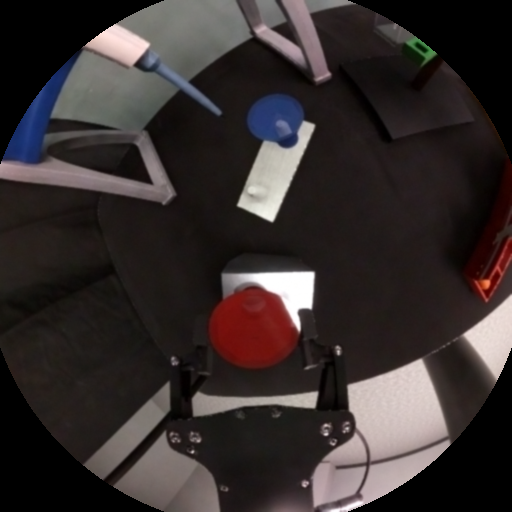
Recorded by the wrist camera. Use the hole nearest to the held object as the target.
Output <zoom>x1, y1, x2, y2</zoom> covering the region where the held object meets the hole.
<zoom>200, 250, 300, 350</zoom>
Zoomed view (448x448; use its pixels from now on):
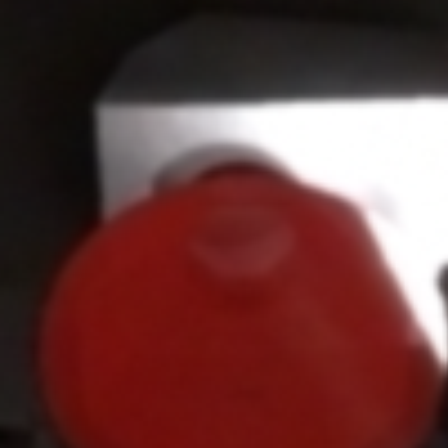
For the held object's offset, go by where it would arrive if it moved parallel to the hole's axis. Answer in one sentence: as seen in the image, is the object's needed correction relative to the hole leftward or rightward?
Its needed correction is leftward.
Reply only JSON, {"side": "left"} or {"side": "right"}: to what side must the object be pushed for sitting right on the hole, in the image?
{"side": "left"}
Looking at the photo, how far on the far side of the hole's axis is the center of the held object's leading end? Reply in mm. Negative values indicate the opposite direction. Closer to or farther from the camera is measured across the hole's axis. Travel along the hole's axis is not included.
-0.1
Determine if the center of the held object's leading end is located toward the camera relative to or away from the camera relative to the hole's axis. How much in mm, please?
0.1 mm toward
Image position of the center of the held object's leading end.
[241, 227]
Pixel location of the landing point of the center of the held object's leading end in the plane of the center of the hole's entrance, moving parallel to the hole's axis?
[240, 224]
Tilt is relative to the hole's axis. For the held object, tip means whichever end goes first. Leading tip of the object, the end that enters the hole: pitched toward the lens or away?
Away
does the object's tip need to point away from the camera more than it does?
no
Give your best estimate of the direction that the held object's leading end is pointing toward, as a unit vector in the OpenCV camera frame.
[-0.02, -0.07, 1.00]
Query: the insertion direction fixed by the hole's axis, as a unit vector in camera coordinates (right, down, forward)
[-0.03, -0.15, 0.99]
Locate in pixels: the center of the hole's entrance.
[226, 225]
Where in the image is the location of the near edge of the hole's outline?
[224, 141]
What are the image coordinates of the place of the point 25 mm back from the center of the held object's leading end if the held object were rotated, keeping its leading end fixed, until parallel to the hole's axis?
[243, 284]
